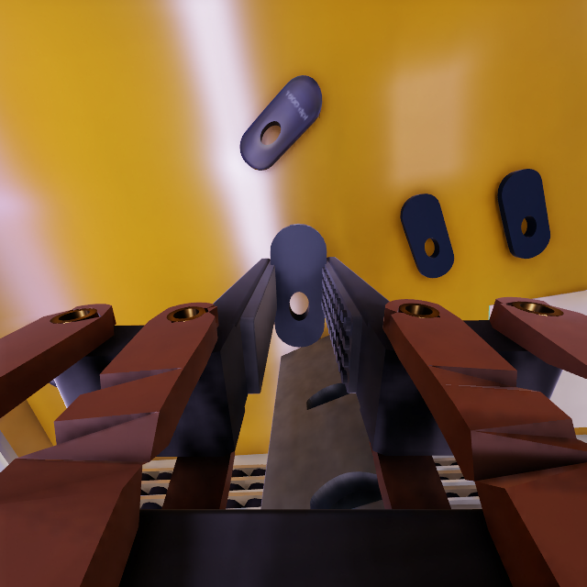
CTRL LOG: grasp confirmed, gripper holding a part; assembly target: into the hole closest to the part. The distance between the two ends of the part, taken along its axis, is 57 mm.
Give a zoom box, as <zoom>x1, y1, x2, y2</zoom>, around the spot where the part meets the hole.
<zoom>130, 210, 420, 500</zoom>
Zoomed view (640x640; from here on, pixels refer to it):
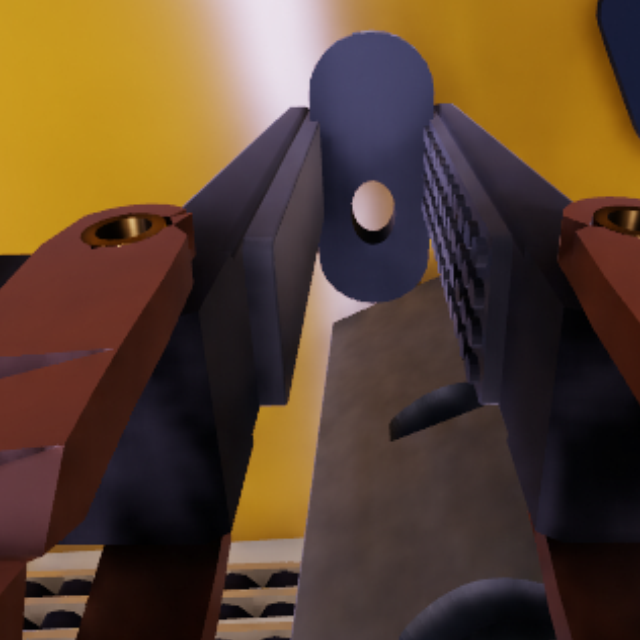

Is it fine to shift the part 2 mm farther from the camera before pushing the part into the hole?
No. Swing the part's back end 25° left and 10° farther from the camera, pivoting on its leading end. Then make that move, and push it straight in.
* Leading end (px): [374, 295]
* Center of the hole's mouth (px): [439, 404]
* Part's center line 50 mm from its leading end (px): [371, 69]
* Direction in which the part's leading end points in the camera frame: [0.02, 0.93, 0.36]
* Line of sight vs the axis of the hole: 50°
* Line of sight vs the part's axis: 56°
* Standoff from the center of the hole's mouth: 36 mm
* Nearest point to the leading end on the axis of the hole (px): [373, 291]
